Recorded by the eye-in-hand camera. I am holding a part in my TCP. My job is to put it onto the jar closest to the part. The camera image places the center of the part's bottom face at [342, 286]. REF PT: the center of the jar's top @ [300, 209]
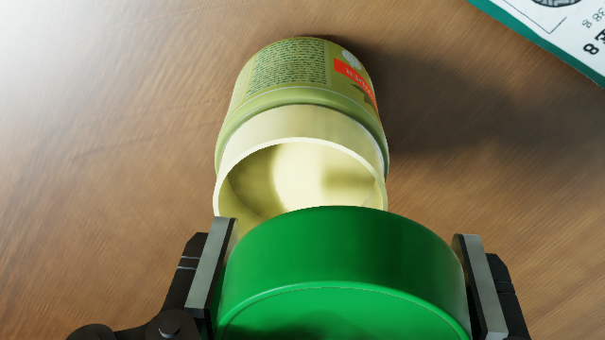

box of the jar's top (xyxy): [212, 138, 386, 268]
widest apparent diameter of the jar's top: 175 px
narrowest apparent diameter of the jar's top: 130 px

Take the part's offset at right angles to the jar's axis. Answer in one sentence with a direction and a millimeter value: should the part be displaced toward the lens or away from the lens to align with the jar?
It should be displaced 3 mm away from the lens.

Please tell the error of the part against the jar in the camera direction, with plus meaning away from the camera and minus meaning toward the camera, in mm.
-3 mm
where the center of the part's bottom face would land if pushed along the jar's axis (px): [338, 203]

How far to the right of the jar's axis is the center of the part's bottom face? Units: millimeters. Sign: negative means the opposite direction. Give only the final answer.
13

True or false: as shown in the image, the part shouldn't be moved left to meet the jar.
False

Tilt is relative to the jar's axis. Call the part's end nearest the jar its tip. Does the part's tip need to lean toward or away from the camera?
It needs to lean away from the camera.

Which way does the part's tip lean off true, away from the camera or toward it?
Toward
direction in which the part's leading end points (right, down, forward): [0.08, -0.67, 0.74]

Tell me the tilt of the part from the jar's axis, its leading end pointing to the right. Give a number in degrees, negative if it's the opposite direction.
4
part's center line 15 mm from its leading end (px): [341, 333]
